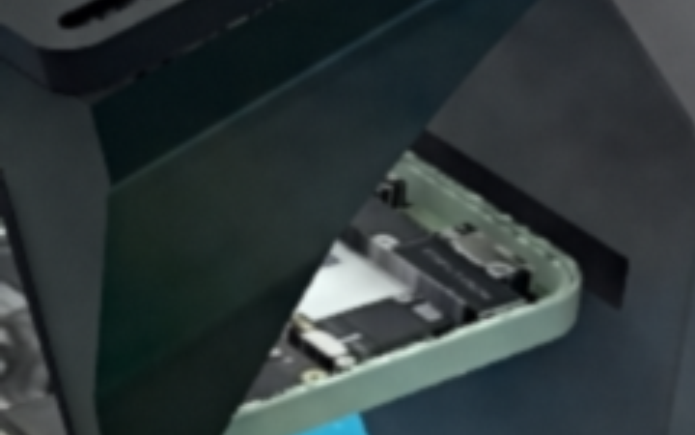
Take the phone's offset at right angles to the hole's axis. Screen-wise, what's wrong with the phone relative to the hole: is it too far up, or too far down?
It's too far down on the screen.

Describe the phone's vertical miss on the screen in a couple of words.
Too far down

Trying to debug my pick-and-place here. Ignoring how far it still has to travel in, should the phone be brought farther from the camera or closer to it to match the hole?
Closer

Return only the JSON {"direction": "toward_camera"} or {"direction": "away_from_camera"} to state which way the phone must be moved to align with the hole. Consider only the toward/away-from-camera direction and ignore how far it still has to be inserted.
{"direction": "toward_camera"}
